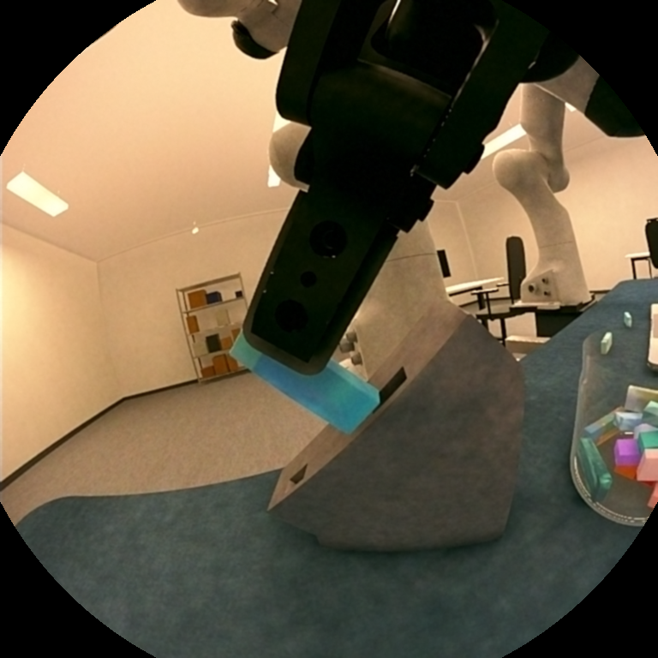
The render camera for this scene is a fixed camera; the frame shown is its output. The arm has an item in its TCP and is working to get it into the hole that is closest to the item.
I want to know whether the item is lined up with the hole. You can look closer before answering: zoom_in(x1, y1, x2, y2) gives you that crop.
zoom_in(280, 330, 470, 520)
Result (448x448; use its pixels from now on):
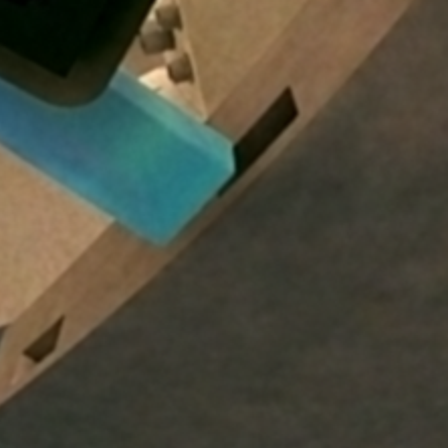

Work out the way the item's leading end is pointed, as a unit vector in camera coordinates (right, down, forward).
[0.82, 0.57, 0.05]

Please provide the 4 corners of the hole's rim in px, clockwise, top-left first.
[289, 83], [299, 114], [217, 200], [216, 164]

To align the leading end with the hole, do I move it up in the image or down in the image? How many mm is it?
up, 9.9 mm

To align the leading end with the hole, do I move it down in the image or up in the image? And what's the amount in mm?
up, 9.9 mm

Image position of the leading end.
[198, 195]

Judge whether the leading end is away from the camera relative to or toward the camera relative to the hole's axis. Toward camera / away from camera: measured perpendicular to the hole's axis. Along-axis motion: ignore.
toward

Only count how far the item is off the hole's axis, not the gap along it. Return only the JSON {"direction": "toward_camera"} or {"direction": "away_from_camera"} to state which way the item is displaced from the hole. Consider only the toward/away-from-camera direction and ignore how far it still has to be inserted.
{"direction": "toward_camera"}

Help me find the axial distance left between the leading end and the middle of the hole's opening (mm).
4.2 mm

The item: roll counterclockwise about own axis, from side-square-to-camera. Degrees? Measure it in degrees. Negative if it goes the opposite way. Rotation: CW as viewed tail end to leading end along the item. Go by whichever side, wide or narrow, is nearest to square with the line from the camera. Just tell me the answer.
-27.8

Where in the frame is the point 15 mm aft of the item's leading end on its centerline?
[99, 132]

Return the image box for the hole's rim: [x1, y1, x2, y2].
[216, 83, 299, 200]

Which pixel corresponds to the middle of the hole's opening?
[254, 141]

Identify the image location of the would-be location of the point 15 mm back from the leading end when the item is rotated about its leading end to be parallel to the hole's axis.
[99, 131]

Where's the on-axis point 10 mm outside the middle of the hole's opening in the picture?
[196, 102]
